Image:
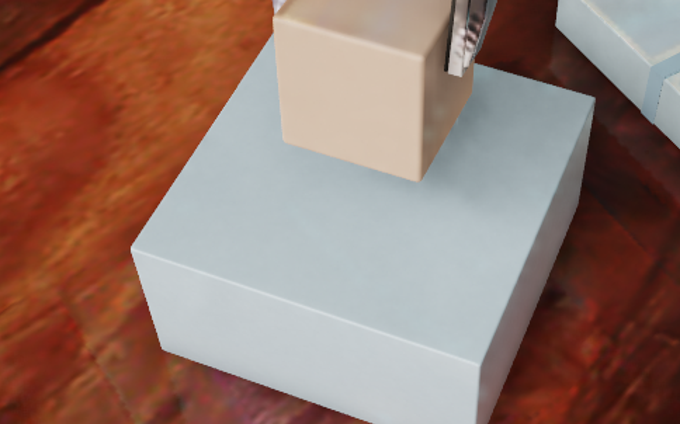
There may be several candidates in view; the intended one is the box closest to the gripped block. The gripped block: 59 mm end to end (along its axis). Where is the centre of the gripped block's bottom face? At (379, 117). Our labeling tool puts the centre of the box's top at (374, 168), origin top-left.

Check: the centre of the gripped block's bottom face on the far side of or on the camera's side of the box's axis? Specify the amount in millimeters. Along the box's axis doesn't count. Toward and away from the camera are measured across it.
camera's side, 0.4 mm
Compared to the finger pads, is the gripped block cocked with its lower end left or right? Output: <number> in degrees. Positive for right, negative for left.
0
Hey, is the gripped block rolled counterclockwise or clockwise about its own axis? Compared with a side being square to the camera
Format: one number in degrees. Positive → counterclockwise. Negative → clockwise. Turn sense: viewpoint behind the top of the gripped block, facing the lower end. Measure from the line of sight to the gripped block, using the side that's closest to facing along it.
-23
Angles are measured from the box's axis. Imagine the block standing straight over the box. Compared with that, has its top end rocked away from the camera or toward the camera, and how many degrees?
Away from the camera, 6 degrees.
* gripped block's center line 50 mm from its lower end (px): (379, 12)
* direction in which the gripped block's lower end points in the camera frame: [-0.04, 0.65, 0.76]
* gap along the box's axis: 30.5 mm
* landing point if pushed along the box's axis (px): (381, 169)
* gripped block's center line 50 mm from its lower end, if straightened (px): (376, 21)
